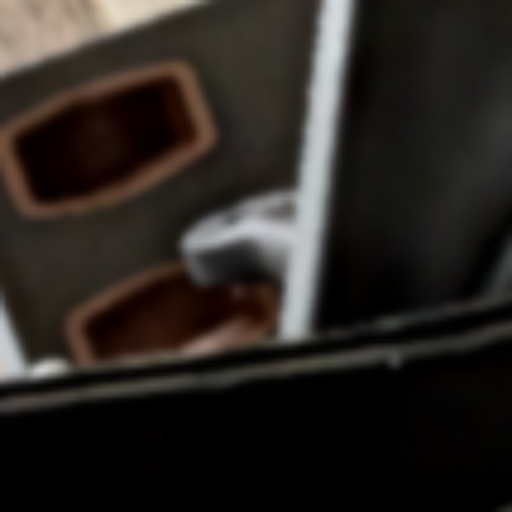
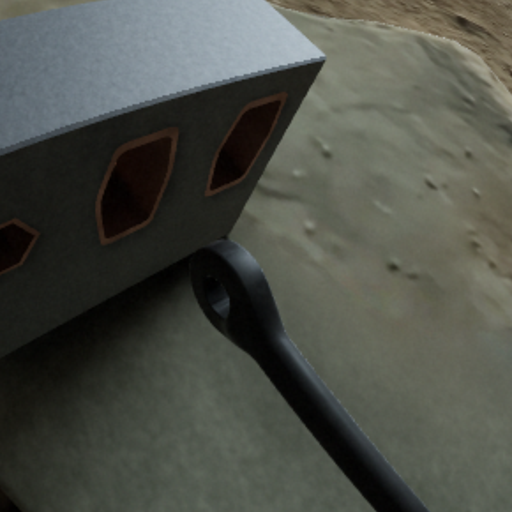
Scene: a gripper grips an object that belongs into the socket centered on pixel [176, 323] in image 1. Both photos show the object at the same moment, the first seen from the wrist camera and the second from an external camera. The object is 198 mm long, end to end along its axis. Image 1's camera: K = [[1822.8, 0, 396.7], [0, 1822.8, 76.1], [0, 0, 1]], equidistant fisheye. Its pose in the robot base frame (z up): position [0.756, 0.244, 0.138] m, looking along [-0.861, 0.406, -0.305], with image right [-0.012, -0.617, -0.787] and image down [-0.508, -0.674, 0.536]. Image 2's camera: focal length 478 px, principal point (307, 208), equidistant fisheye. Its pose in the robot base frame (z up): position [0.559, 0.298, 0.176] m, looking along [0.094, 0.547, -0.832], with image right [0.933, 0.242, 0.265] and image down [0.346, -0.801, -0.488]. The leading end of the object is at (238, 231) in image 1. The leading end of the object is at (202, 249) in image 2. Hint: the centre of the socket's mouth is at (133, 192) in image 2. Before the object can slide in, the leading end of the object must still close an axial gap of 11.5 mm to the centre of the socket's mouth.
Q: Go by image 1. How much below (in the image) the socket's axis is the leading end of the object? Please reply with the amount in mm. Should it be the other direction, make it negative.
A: -12.2
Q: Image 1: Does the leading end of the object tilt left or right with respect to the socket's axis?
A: Left
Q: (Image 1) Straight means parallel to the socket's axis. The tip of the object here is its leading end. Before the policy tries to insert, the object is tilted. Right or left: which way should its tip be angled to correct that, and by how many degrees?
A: Right, 3 degrees
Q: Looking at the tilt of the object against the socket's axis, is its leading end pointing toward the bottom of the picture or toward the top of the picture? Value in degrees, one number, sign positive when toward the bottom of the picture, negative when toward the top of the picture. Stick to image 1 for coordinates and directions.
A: -1
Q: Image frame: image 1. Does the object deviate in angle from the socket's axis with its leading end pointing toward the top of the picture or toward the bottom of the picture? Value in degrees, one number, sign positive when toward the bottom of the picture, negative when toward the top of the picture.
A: -1
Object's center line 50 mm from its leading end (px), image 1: (390, 256)
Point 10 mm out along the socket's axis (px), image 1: (193, 329)
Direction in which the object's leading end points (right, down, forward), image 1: [-0.38, 0.03, 0.92]
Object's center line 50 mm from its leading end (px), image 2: (365, 467)
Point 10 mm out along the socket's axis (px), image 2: (166, 236)
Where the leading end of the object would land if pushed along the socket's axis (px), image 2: (167, 204)
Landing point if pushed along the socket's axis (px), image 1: (216, 229)
